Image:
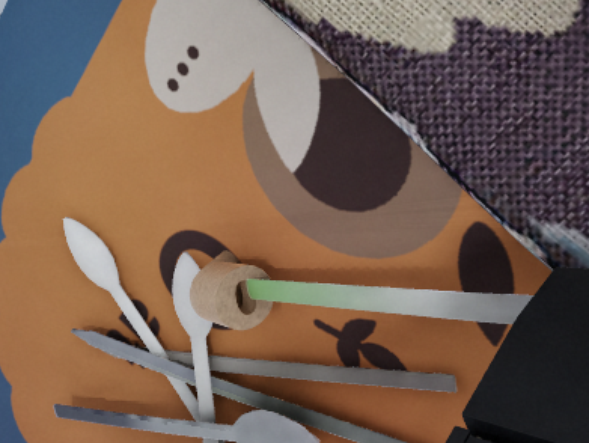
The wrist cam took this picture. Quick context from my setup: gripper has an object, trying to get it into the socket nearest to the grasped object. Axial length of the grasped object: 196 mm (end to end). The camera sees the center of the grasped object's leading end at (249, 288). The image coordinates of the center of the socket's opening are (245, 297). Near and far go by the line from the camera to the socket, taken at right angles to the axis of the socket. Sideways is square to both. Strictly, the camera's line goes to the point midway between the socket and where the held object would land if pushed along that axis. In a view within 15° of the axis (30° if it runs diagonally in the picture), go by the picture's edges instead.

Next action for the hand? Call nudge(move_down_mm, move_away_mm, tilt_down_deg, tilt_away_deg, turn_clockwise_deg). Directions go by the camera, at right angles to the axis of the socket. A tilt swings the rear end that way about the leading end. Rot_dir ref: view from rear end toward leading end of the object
nudge(3.6, 2.2, 4, -10, 0)
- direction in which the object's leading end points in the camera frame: [-0.73, 0.15, 0.67]
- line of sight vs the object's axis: 33°
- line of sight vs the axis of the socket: 23°
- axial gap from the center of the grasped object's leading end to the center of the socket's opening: 7 mm
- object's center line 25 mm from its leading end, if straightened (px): (276, 294)
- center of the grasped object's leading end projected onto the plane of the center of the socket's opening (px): (243, 287)
